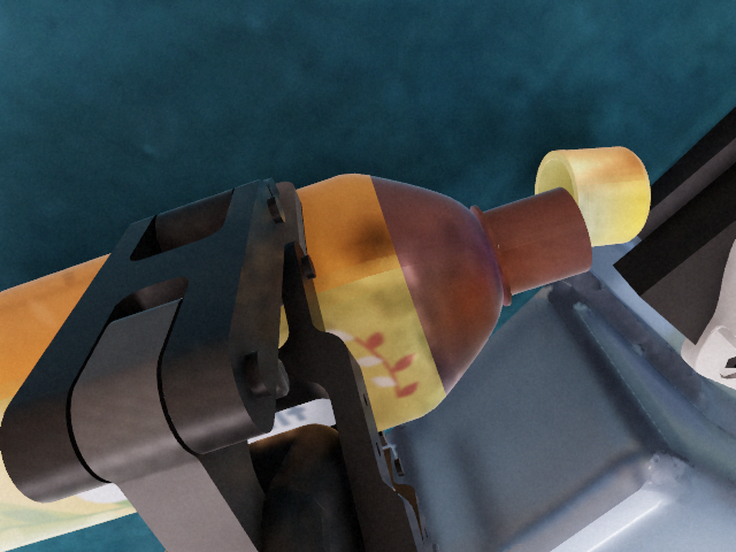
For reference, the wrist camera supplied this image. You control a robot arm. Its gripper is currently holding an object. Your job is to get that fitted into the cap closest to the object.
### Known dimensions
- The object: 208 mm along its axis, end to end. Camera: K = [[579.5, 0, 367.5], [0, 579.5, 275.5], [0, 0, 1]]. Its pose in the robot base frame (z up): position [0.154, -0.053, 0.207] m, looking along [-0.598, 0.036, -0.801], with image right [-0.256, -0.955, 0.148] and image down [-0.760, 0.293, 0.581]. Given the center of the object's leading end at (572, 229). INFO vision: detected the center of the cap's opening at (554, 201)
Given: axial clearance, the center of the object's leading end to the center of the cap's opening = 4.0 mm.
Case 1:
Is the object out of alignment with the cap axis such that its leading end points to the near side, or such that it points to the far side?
Near side
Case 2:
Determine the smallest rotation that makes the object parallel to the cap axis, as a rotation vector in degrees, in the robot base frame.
[0, 0, -16]
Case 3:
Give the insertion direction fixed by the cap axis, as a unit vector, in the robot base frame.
[-0.24, -0.97, 0.00]
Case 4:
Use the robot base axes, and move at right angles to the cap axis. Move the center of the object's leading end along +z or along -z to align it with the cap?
-z
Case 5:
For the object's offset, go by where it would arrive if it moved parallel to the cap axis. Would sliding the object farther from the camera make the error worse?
No
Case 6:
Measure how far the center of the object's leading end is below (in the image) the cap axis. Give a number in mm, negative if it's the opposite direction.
8.7
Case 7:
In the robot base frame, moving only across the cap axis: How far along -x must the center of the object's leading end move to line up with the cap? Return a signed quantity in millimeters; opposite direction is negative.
2.6
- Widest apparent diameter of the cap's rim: 84 px
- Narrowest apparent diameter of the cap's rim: 36 px
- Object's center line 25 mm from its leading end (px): (487, 257)
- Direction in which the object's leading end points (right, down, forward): [0.95, -0.32, -0.05]
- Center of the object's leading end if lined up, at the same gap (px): (542, 202)
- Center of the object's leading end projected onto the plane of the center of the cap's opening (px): (586, 227)
